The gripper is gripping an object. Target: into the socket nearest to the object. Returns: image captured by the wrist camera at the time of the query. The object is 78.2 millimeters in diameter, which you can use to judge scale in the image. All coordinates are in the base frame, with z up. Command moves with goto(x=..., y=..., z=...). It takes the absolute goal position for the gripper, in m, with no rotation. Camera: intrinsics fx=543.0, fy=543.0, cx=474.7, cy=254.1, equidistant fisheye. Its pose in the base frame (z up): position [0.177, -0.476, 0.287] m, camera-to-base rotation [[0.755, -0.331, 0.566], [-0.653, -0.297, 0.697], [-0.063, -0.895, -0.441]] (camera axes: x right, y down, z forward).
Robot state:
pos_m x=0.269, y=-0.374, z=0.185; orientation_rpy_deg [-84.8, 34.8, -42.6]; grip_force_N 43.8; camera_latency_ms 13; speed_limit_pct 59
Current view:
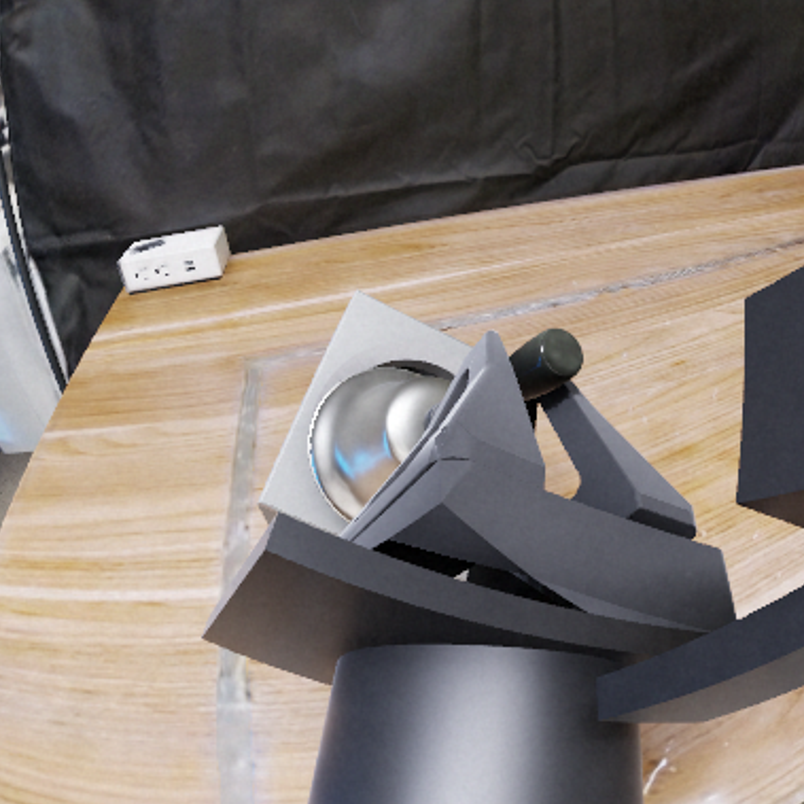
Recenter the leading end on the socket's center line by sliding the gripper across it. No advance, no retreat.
goto(x=0.282, y=-0.374, z=0.185)

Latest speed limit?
59%
